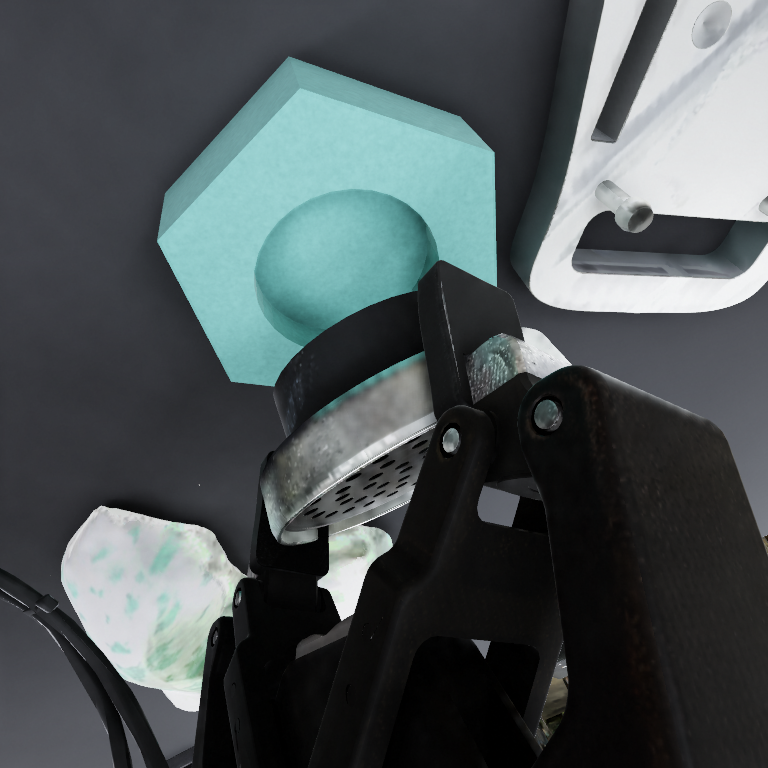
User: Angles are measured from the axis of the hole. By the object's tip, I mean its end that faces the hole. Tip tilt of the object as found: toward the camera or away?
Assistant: As found, the tip is tilted 25° toward the camera.
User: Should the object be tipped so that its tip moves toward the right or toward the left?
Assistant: Its tip should move toward the right.
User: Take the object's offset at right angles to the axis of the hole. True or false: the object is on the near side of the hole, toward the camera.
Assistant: True
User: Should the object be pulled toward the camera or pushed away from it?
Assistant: pushed
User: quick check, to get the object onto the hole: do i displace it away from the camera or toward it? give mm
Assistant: away from the camera, 3.2 mm
